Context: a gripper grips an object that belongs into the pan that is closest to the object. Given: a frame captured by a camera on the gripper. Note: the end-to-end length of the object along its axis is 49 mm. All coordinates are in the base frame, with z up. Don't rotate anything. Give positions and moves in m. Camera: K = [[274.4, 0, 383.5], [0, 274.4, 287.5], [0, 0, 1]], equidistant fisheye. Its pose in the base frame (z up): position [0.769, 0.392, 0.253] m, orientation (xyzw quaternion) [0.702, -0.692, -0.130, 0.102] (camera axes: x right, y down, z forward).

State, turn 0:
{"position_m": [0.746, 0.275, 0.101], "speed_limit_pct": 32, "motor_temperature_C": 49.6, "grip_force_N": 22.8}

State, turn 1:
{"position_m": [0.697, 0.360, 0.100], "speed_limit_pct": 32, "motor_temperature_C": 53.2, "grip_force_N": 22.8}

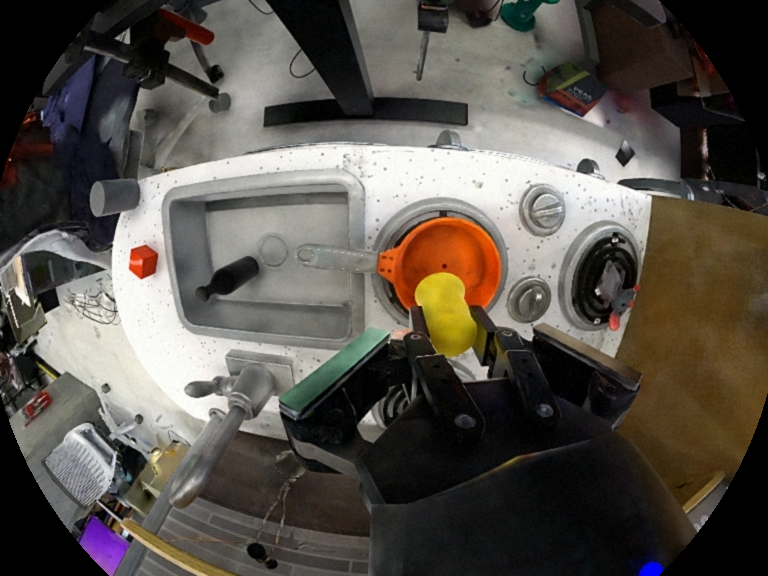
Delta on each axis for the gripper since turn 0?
[-0.049, 0.085, -0.001]
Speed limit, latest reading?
32%
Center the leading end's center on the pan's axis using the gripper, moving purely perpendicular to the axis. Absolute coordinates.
[0.702, 0.348, 0.100]
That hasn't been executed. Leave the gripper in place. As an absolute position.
[0.697, 0.360, 0.100]
